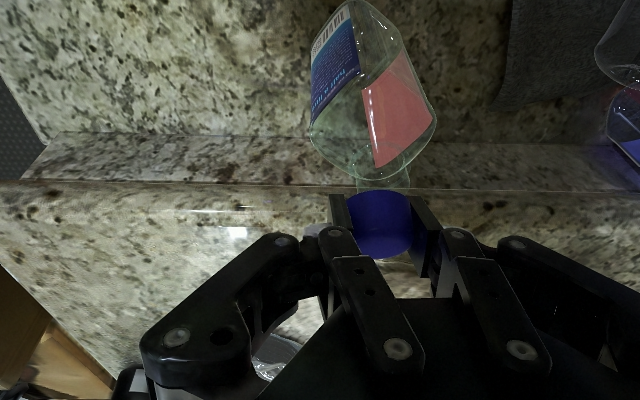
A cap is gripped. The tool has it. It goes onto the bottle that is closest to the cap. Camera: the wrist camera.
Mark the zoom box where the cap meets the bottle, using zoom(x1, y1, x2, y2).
zoom(300, 130, 440, 270)
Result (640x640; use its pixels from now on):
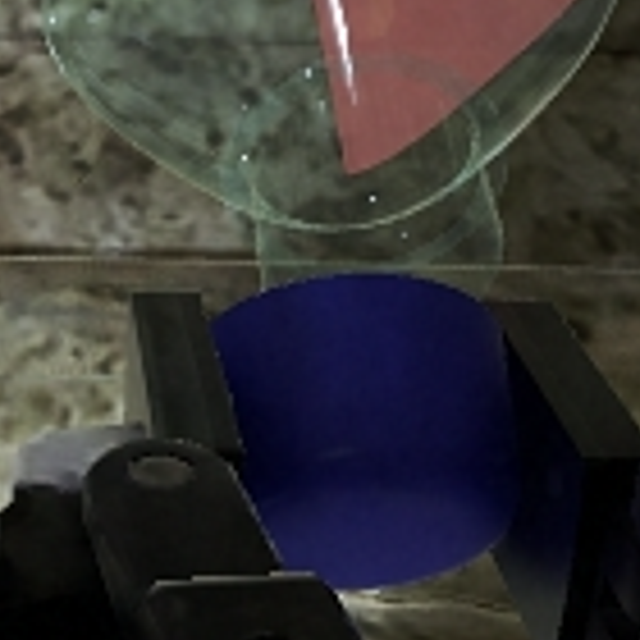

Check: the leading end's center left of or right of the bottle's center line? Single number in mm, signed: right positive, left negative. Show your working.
Leading end at [343, 356], bottle at [381, 261]
Gap along the axis ≈ 12.9 mm
Pushed straight on, it lands at [329, 268]
Its miss has a component of 52.5 px left
Scale that way ≈ 9.64 px/mm
Offset = 52.5 / 9.64 = 5.4 mm
Answer: -5.4

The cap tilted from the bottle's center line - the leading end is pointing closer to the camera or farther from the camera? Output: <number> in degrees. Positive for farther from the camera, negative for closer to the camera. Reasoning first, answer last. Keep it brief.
Leading end at [343, 356]
20 mm back along its center line: [362, 540]
If it were straight, that would be at [369, 515]
The difference has a component of 27.9 px farther from the camera
At about 6.58 px/mm, that's 27.9 / 6.58 = 4.2 mm
Its rear end leans asin(4.2 / 20) = 12° that way, so its leading end points closer to the camera
Answer: -12
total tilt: 13°
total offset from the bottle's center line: 5.5 mm
